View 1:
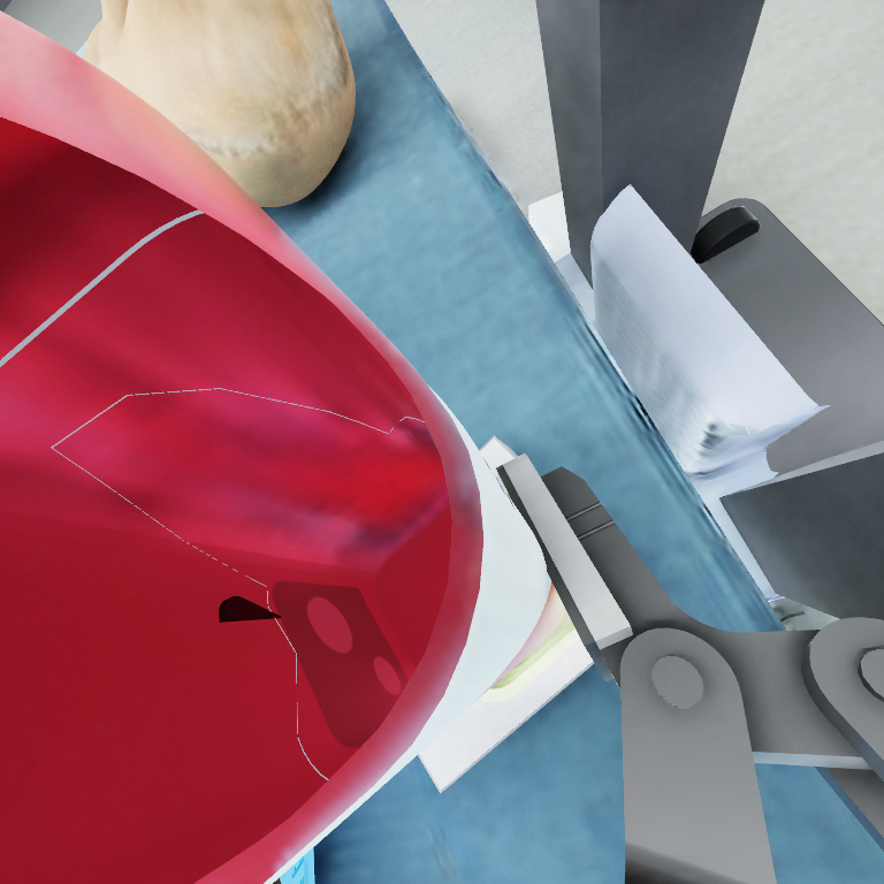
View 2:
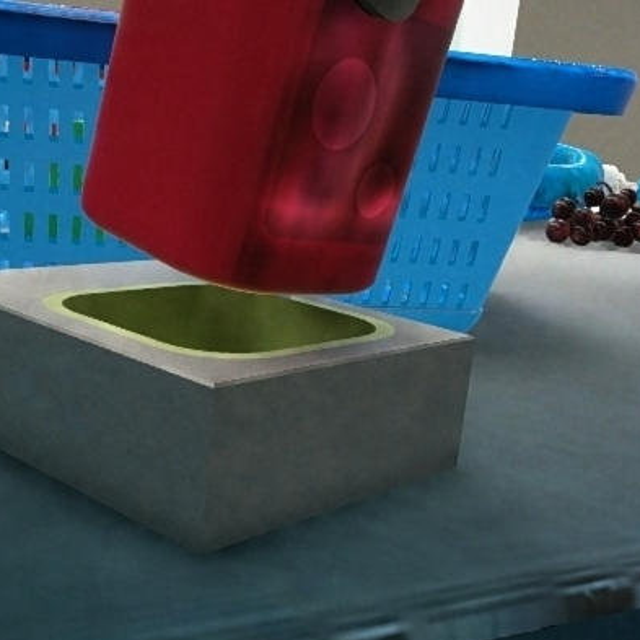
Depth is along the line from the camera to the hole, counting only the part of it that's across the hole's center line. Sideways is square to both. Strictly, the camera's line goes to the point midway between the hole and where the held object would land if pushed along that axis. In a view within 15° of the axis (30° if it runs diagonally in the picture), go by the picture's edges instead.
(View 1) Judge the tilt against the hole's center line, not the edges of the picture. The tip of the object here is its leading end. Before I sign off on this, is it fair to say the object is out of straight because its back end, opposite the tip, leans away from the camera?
No

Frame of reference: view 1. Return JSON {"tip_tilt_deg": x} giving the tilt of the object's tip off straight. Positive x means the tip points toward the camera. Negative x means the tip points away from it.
{"tip_tilt_deg": -8}

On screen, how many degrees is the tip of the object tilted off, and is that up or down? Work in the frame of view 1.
7°, down

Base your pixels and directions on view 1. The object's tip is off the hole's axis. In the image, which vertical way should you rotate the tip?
Up

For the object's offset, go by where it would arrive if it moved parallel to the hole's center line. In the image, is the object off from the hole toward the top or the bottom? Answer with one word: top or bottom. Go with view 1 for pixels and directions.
top

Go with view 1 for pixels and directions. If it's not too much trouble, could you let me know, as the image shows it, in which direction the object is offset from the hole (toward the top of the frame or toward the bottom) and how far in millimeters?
Toward the top of the frame, 2.5 mm

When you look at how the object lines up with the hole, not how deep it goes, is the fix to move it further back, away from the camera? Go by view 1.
No
